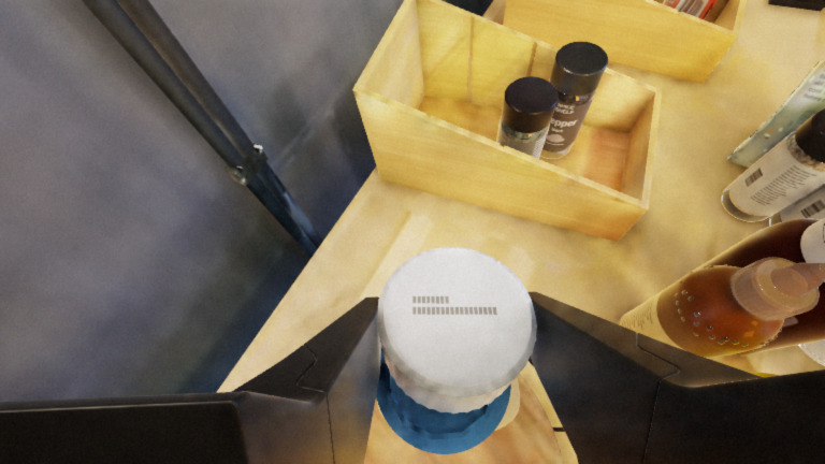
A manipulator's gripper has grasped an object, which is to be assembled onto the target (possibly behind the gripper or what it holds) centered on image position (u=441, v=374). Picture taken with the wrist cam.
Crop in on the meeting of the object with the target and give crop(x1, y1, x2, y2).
crop(290, 164, 590, 464)
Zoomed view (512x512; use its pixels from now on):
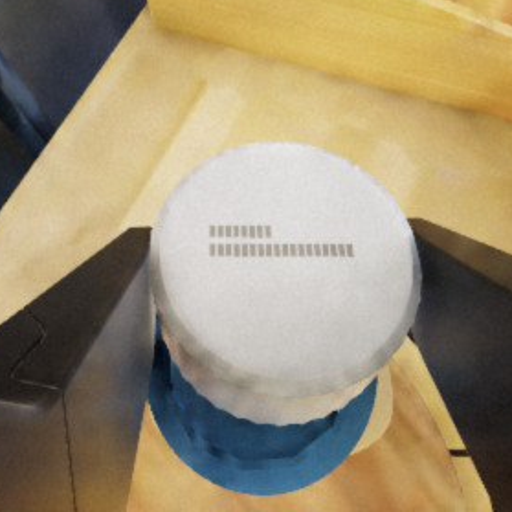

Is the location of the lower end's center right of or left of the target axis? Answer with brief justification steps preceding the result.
Lower end at [272, 300], target at [257, 359]
Gap along the axis ≈ 4.6 mm
Pushed straight on, it lands at [273, 305]
Its miss has a component of 17.3 px right
Scale that way ≈ 5.52 px/mm
Offset = 17.3 / 5.52 = 3.1 mm
Answer: right

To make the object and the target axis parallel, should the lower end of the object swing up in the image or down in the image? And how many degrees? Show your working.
Lower end at [272, 300]
20 mm back along its center line: [283, 253]
If it were straight, that would be at [271, 276]
The difference has a component of 23.5 px up in the image
At about 6.65 px/mm, that's 23.5 / 6.65 = 3.5 mm
Its tail end leans asin(3.5 / 20) = 10° that way, so its lower end points down in the image
Answer: up, 10°

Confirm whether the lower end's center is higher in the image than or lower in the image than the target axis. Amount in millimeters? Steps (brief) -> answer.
Lower end at [272, 300], target at [257, 359]
Gap along the axis ≈ 4.6 mm
Pushed straight on, it lands at [273, 305]
Its miss has a component of 54.0 px up in the image
Scale that way ≈ 5.78 px/mm
Offset = 54.0 / 5.78 = 9.3 mm
Answer: higher, 9.3 mm

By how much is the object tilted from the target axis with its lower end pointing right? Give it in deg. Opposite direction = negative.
-6
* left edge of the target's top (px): [160, 360]
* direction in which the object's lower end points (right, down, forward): [0.00, 0.60, 0.80]
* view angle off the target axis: 5°
